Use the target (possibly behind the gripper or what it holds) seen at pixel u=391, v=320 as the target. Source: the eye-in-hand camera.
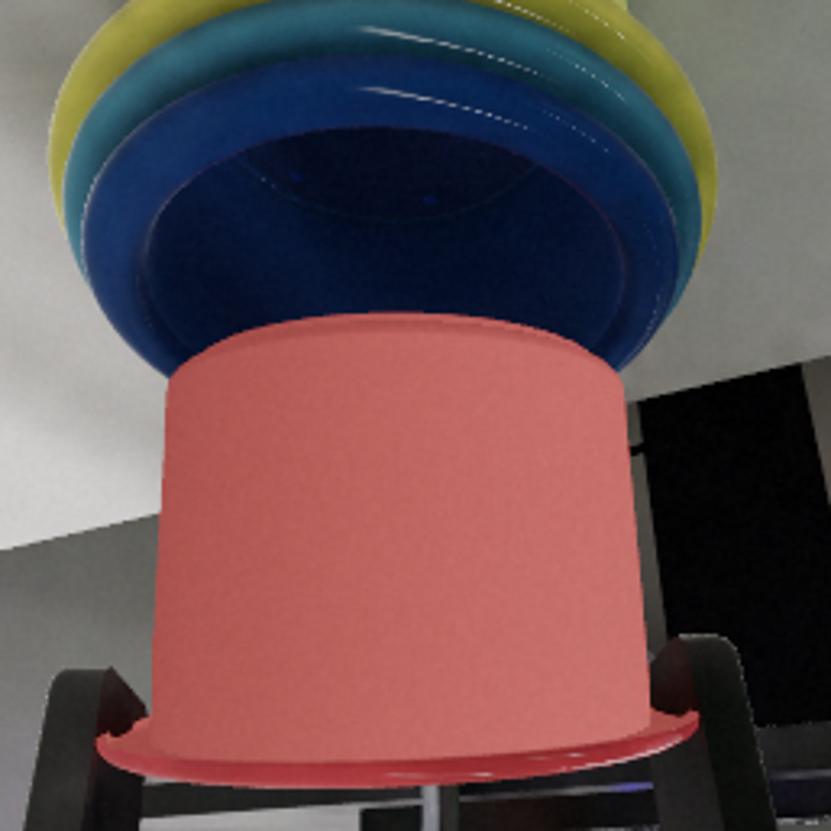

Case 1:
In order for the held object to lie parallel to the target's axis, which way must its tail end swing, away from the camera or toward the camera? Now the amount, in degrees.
14° toward
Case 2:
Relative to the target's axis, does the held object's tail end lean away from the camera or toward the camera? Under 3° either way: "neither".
Away
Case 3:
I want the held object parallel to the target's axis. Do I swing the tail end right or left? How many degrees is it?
0°
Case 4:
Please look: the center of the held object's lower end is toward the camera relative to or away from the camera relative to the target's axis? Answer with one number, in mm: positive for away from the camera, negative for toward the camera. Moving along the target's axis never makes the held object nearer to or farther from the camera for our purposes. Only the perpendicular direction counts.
1
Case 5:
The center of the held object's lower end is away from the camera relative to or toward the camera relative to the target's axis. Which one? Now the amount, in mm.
1 mm away
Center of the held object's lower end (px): (400, 385)
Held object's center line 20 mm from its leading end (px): (403, 541)
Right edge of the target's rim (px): (626, 323)
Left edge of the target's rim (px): (144, 317)
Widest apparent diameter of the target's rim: 496 px
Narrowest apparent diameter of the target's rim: 299 px
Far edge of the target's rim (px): (393, 432)
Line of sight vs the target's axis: 55°
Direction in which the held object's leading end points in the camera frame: [-0.03, -0.99, 0.11]
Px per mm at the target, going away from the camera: 4.5
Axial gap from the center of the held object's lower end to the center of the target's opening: 9 mm
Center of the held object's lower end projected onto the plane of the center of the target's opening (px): (399, 324)
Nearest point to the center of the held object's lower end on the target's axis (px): (392, 381)
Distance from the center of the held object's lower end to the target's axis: 1 mm
